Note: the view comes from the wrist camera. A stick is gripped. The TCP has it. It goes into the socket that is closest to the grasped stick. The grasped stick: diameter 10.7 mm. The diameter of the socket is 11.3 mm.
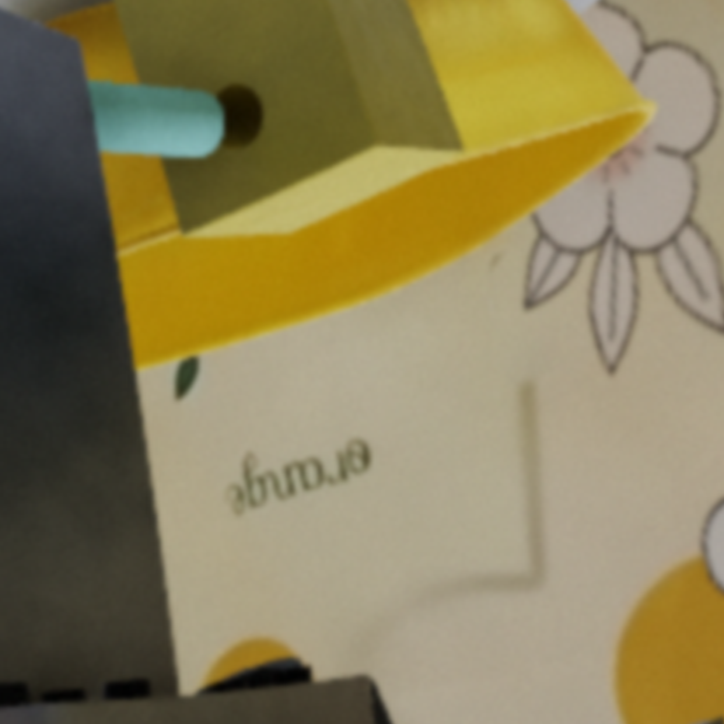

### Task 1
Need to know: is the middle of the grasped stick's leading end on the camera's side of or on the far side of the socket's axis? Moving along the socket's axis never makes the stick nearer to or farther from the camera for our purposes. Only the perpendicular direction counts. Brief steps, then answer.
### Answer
Leading end at (199, 124), socket at (235, 116)
Gap along the axis ≈ 13.0 mm
Pushed straight in, it lands at (243, 128)
Its miss has a component of 9.7 px towards the camera
Scale that way ≈ 4.78 px/mm
Offset = 9.7 / 4.78 = 2.0 mm
So: Camera's side
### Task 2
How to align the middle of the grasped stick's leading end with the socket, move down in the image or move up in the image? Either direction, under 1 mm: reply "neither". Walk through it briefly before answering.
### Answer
Leading end at (199, 124), socket at (235, 116)
Gap along the axis ≈ 13.0 mm
Pushed straight in, it lands at (243, 128)
Its miss has a component of 10.9 px down in the image
Scale that way ≈ 5.84 px/mm
Offset = 10.9 / 5.84 = 1.9 mm
So: Up
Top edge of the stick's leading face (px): (203, 91)
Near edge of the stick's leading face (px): (225, 127)
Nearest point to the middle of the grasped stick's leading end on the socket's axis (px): (191, 111)
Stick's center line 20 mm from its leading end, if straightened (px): (121, 116)
